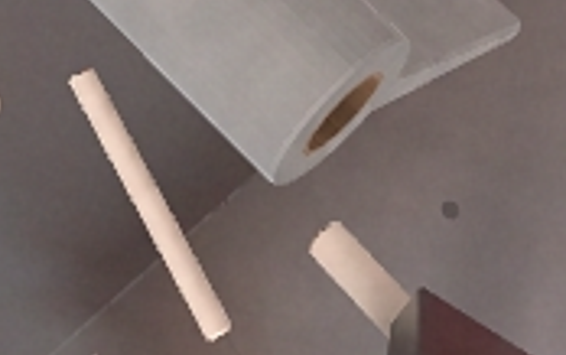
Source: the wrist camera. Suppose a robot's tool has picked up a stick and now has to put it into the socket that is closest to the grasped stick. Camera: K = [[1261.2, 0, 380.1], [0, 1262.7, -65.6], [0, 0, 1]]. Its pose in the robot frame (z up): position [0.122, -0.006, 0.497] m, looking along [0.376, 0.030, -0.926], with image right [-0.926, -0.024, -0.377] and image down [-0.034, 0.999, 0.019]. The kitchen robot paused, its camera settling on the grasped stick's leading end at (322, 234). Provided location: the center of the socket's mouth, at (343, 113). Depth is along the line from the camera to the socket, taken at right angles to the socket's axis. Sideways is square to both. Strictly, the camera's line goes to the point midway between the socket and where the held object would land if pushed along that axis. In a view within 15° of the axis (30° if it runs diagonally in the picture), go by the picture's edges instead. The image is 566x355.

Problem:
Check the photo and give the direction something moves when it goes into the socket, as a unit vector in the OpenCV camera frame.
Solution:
[-0.72, -0.64, 0.28]

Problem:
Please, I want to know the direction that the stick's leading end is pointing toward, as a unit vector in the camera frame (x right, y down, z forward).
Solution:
[-0.68, -0.61, 0.42]

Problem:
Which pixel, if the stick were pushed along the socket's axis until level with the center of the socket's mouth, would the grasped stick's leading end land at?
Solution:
(276, 188)

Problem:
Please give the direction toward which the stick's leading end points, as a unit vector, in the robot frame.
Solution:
[0.80, -0.58, -0.14]

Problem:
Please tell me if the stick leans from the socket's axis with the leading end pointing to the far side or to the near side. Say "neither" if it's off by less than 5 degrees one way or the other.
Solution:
far side

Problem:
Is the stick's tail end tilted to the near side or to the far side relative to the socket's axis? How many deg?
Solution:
8 degrees to the near side

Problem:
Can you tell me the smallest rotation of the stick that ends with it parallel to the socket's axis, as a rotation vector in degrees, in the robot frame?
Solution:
[-5, -6, -2]
